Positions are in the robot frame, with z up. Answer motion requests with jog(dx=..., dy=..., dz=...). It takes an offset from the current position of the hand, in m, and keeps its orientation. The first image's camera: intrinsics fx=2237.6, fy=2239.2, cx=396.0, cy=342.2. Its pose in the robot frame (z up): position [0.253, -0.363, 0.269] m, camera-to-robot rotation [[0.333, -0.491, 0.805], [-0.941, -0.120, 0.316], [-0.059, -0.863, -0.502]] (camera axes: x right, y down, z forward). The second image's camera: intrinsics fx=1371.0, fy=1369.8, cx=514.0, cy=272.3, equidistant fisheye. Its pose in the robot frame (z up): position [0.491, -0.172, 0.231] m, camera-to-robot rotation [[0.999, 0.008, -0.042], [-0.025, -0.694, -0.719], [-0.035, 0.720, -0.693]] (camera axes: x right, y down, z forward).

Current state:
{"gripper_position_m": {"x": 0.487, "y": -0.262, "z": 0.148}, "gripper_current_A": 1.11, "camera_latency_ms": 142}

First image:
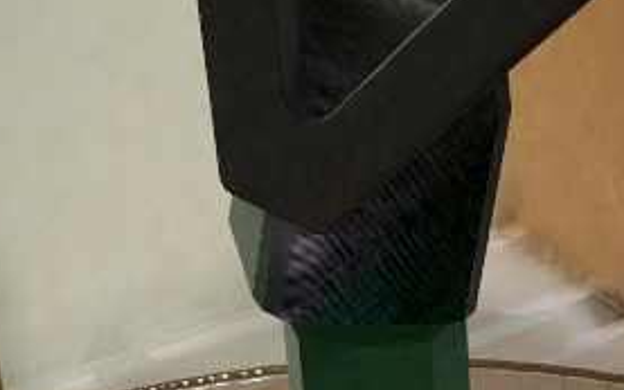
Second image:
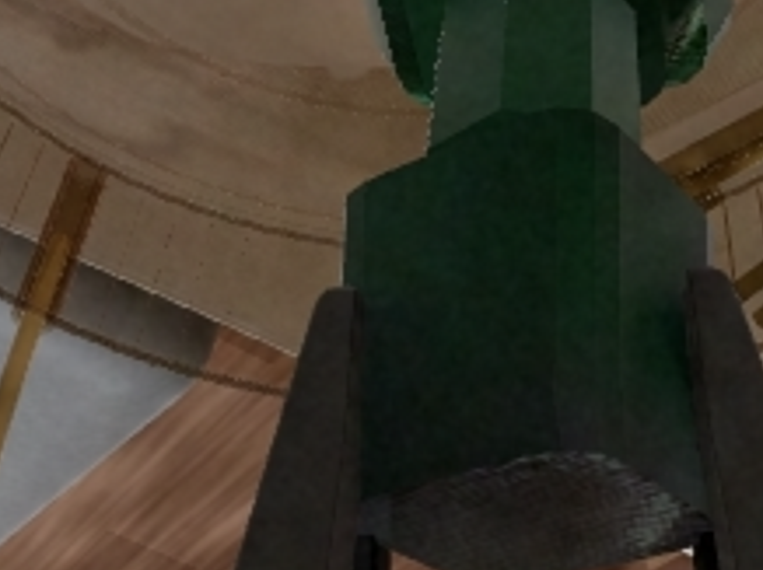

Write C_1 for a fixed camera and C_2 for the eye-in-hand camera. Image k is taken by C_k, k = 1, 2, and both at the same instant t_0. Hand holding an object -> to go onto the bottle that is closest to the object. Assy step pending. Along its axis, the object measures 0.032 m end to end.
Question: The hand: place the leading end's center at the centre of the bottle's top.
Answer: jog(dx=0.000, dy=-0.003, dz=-0.007)

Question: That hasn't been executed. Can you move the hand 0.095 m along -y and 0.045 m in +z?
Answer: jog(dx=0.000, dy=-0.095, dz=0.045)

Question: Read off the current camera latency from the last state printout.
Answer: 142 ms
